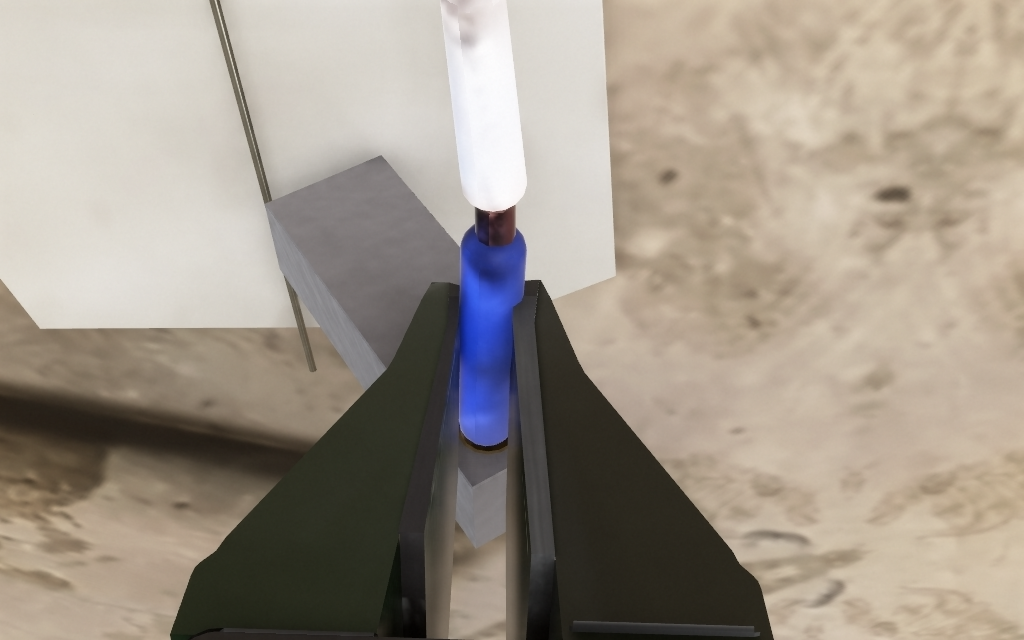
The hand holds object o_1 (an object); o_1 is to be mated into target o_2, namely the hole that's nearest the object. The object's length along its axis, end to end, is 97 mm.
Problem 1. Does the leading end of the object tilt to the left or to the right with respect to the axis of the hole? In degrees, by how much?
0°
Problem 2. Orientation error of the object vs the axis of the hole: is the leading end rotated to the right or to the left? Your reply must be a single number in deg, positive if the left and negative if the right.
0
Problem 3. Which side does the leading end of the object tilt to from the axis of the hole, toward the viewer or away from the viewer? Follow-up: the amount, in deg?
2° away
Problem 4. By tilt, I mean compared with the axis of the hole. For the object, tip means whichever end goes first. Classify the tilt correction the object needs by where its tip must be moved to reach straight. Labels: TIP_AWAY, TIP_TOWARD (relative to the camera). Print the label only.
TIP_TOWARD
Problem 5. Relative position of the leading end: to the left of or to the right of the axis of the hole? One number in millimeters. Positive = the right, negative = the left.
-0.5
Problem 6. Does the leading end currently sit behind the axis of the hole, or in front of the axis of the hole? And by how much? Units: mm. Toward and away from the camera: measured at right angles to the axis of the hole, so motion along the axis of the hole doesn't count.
4.5 mm in front
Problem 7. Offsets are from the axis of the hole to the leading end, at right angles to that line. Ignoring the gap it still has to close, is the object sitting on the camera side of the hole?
Yes
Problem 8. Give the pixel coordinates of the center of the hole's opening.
(489, 426)
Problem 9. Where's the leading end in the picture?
(487, 429)
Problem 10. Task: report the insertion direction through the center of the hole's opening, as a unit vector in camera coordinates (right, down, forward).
[0.01, 0.65, 0.76]
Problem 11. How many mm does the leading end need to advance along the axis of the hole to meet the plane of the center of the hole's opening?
5.6 mm
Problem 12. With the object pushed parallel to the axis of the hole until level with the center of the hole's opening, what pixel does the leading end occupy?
(487, 446)
